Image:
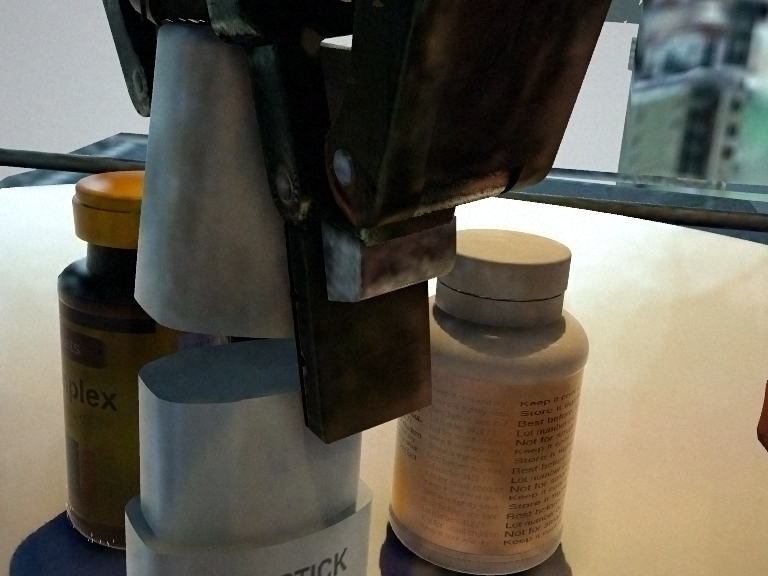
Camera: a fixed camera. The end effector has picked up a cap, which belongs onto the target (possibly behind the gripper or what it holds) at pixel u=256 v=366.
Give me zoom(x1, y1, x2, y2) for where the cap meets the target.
zoom(50, 90, 520, 560)
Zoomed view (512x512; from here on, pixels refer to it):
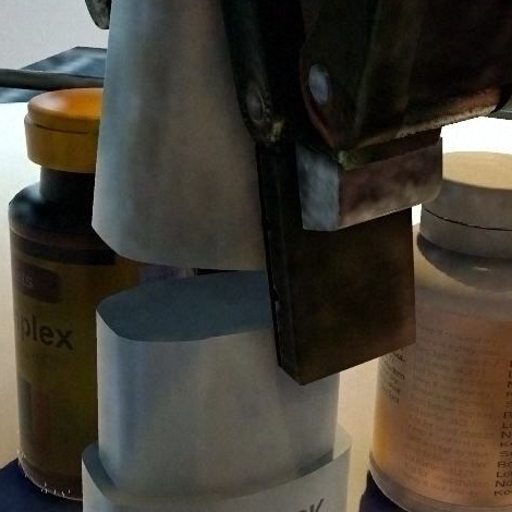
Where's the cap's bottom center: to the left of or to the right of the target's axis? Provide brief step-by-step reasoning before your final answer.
Bottom at (241, 236), target at (224, 301)
Gap along the axis ≈ 11.5 mm
Pushed straight on, it lands at (239, 303)
Its miss has a component of 15.1 px to the right
Scale that way ≈ 6.18 px/mm
Offset = 15.1 / 6.18 = 2.4 mm
Final answer: right
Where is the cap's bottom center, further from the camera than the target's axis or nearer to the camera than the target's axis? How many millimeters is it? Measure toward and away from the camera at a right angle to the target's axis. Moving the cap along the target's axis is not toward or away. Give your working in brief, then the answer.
Bottom at (241, 236), target at (224, 301)
Gap along the axis ≈ 11.5 mm
Pushed straight on, it lands at (239, 303)
Its miss has a component of 1.6 px nearer to the camera
Scale that way ≈ 2.41 px/mm
Offset = 1.6 / 2.41 = 0.7 mm
Final answer: 0.7 mm nearer
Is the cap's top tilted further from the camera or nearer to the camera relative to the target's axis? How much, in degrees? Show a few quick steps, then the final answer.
If it were straight, the cap would be seen about 71° from end-on
It's seen about 72° from end-on
Its top leans 72 - 71 = 1° further from the camera, so its bottom points nearer to the camera
Final answer: 1° further
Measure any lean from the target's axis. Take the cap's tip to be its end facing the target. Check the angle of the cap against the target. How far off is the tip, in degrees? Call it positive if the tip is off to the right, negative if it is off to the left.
-5°
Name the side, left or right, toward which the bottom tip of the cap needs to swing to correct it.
right
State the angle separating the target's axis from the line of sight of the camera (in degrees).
67
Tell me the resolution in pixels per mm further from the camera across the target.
2.4
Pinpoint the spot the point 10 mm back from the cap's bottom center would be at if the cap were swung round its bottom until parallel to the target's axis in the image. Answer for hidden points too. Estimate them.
(243, 176)
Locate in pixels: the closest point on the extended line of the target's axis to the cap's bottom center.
(226, 234)
